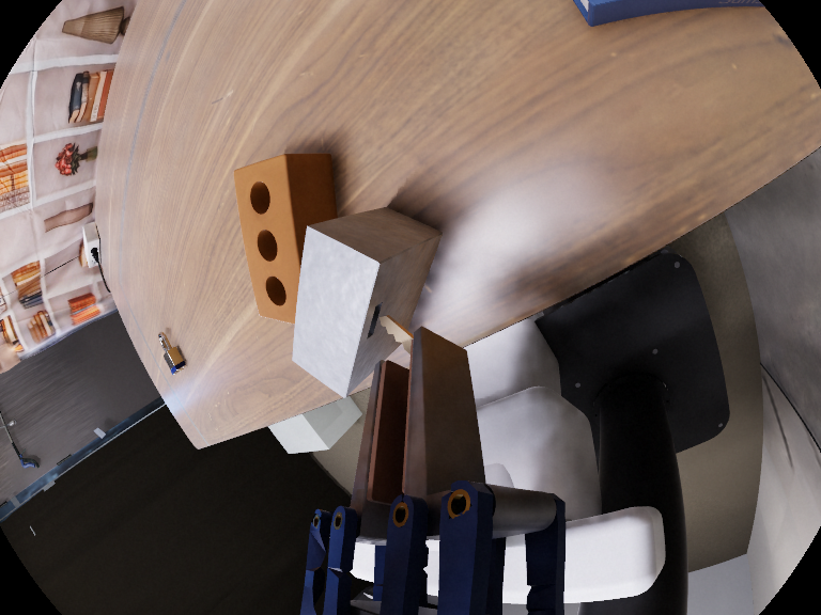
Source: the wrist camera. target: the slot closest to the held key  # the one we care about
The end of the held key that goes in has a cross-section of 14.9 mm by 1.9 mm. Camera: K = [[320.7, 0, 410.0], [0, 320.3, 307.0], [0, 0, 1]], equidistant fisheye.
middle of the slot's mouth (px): (374, 321)
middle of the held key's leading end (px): (380, 316)
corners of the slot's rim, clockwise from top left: (375, 306), (382, 301), (373, 334), (366, 339)
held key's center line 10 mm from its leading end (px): (396, 330)
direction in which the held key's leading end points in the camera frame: [-0.71, -0.59, 0.39]
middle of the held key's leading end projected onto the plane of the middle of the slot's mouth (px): (377, 314)
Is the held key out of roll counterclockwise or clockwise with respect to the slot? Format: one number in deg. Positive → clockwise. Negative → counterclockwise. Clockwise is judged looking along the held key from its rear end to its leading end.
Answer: 5
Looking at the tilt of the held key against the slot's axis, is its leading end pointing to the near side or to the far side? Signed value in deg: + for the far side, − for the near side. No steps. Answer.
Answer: 7
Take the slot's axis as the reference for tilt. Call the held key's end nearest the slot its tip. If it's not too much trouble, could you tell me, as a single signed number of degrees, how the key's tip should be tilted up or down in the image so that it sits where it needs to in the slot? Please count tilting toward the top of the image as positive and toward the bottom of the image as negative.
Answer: -11°
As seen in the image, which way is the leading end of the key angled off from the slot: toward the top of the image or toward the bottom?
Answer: top
